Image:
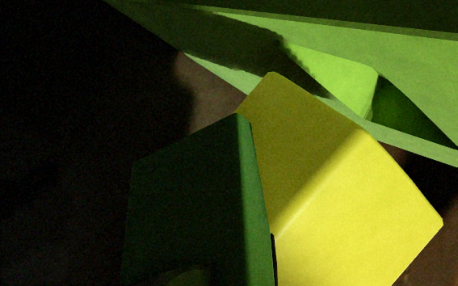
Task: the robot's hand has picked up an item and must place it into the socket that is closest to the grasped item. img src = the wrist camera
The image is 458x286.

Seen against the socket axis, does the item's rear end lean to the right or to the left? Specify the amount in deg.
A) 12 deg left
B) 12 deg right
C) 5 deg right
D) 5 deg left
A

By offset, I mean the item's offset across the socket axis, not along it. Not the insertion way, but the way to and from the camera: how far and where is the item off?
6 mm too close to the camera

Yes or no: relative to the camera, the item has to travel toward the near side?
No
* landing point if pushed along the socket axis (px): (387, 96)
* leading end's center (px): (362, 146)
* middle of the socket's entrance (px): (367, 97)
